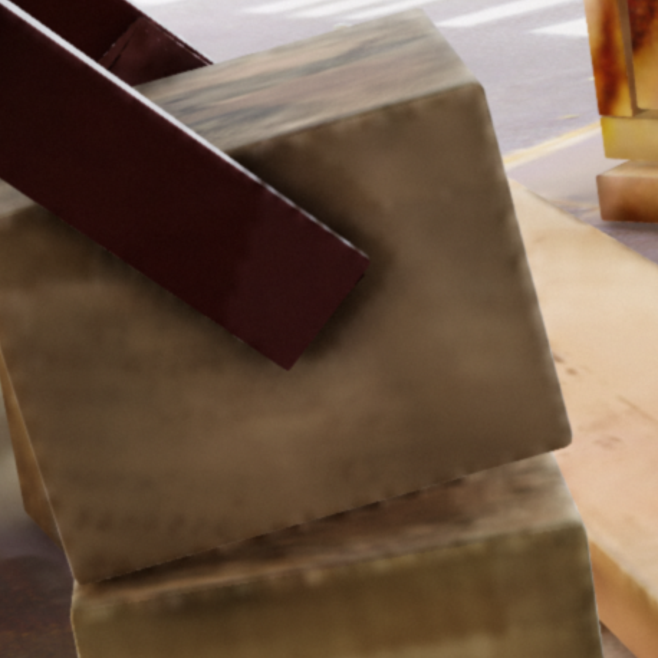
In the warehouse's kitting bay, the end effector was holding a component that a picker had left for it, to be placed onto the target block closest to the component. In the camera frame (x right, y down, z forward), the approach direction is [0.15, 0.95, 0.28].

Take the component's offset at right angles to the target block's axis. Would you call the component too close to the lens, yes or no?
No
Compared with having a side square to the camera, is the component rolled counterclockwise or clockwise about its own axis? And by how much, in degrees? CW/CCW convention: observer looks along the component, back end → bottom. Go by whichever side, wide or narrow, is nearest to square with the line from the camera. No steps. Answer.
clockwise, 1°
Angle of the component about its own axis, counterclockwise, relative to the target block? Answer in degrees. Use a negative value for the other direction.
1
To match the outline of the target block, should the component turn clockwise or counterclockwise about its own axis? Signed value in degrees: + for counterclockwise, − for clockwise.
-1
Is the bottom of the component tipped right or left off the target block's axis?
right
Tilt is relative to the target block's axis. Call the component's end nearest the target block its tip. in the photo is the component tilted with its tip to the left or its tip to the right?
right
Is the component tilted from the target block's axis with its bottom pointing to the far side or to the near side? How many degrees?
0°
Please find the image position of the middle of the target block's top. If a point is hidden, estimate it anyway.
(315,481)
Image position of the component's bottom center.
(309,442)
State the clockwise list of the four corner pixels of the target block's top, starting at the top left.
(86,447), (521,374), (587,522), (67,611)
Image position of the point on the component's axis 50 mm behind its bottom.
(234,182)
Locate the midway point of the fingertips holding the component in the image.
(304,242)
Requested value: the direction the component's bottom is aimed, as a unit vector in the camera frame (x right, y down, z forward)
[0.25, 0.92, 0.29]
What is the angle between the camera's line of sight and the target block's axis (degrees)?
71°
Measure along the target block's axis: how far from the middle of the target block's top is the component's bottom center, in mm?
5.4 mm
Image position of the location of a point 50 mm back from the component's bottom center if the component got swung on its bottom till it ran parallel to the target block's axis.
(264,175)
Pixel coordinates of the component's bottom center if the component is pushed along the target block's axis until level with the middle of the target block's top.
(314,470)
